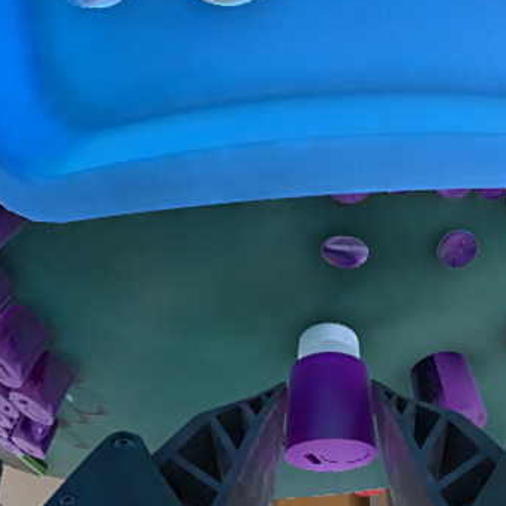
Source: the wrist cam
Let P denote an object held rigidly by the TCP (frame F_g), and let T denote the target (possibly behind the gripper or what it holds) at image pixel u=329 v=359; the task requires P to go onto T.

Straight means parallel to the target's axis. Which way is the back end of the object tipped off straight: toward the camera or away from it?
The back end is tipped away from the camera.

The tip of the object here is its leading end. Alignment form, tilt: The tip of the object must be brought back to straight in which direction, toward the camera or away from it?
The tip must be brought back 4° away from the camera.

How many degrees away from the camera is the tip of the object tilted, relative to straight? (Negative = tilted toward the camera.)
-4°

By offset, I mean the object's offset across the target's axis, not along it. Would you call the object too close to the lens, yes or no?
Yes

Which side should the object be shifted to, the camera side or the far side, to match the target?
The far side, 5 mm.
